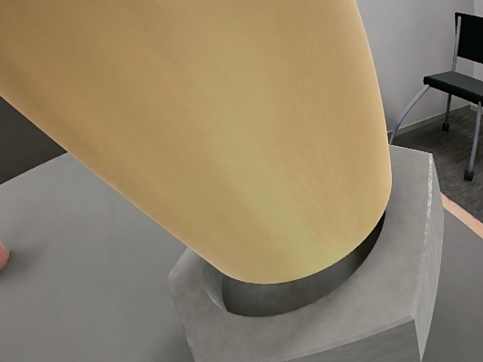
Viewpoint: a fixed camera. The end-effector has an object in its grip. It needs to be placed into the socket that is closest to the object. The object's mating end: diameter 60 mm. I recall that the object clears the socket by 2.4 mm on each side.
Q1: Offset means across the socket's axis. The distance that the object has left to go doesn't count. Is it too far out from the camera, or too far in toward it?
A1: Too far in toward the camera, 5.1 mm.
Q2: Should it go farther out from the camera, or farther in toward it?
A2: Farther out from the camera, 5.1 mm.
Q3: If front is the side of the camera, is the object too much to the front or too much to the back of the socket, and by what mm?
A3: Too much to the front, 5.1 mm.
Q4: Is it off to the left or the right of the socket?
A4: right
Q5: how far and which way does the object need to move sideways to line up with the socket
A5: 6.1 mm left
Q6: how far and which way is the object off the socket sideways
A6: 6.1 mm right
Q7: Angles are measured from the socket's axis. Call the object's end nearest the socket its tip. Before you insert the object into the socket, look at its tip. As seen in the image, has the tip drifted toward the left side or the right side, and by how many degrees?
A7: The left side, 2 degrees
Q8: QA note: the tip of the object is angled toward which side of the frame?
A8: Left
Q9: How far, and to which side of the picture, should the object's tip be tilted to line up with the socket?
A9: 2° to the right
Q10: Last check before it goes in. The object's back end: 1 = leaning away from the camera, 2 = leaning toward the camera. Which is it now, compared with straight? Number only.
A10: 2
